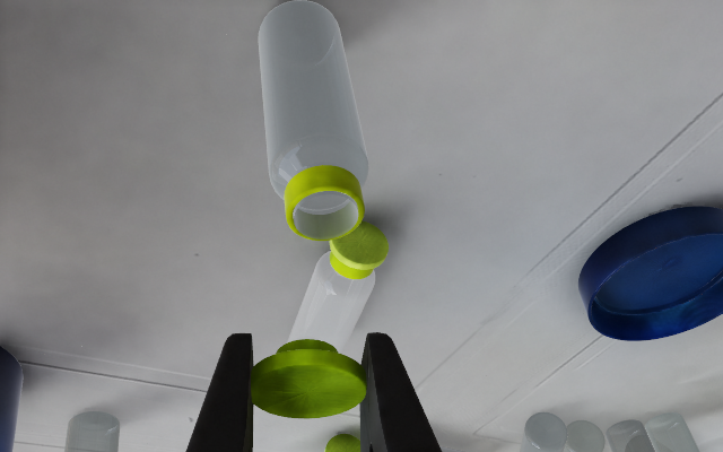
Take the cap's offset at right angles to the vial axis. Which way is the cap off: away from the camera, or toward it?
toward

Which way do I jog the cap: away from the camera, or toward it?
away

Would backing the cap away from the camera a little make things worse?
No

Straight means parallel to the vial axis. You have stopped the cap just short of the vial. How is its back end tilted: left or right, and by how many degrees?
Left, 5.5°

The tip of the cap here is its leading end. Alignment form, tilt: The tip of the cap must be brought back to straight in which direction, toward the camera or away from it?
The tip must be brought back 3.5° away from the camera.

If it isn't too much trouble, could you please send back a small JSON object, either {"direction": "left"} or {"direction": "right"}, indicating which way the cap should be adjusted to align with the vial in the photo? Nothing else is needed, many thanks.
{"direction": "right"}

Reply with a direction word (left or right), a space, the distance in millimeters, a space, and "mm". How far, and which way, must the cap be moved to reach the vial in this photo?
right 6 mm
